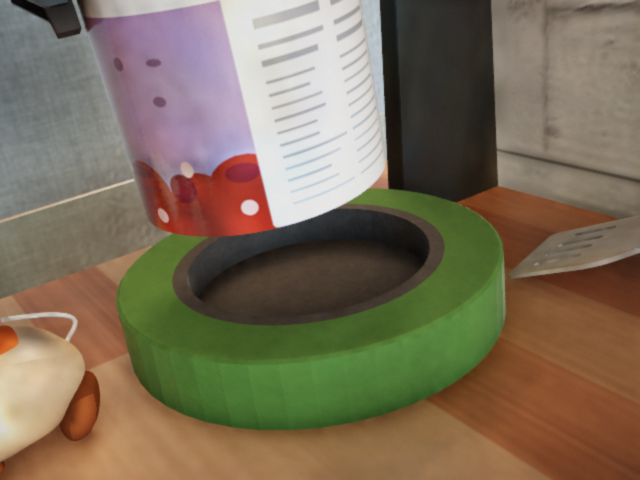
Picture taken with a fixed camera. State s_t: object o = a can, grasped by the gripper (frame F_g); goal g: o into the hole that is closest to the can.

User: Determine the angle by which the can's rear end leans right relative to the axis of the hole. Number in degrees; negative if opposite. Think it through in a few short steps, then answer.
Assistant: Leading end at [265, 179]
30 mm back along its center line: [237, 63]
If it were straight, that would be at [245, 61]
The difference has a component of 8.1 px left
At about 4.21 px/mm, that's 8.1 / 4.21 = 1.9 mm
Its rear end leans asin(1.9 / 30) = 4° that way, so its leading end points right
=> -4

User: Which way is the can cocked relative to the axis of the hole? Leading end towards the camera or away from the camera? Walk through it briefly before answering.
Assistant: Leading end at [265, 179]
30 mm back along its center line: [237, 63]
If it were straight, that would be at [245, 61]
The difference has a component of 1.0 px towards the camera
At about 0.71 px/mm, that's 1.0 / 0.71 = 1.4 mm
Its rear end leans asin(1.4 / 30) = 3° that way, so its leading end points away from the camera
=> Away

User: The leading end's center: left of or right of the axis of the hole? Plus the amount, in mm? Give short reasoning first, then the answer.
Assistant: Leading end at [265, 179], hole at [307, 254]
Gap along the axis ≈ 23.9 mm
Pushed straight in, it lands at [279, 262]
Its miss has a component of 29.3 px left
Scale that way ≈ 3.71 px/mm
Offset = 29.3 / 3.71 = 7.9 mm
=> Left, 7.9 mm

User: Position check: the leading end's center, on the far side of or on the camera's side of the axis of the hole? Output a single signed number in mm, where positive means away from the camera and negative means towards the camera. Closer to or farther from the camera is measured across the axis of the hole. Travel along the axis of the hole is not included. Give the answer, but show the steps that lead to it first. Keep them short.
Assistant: Leading end at [265, 179], hole at [307, 254]
Gap along the axis ≈ 23.9 mm
Pushed straight in, it lands at [279, 262]
Its miss has a component of 3.3 px towards the camera
Scale that way ≈ 1.55 px/mm
Offset = 3.3 / 1.55 = 2.1 mm
=> -2.1
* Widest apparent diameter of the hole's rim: 244 px
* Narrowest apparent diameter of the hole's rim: 103 px
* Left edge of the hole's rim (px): [187, 274]
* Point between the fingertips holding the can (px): [98, 16]
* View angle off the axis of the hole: 65°
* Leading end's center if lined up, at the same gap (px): [295, 171]
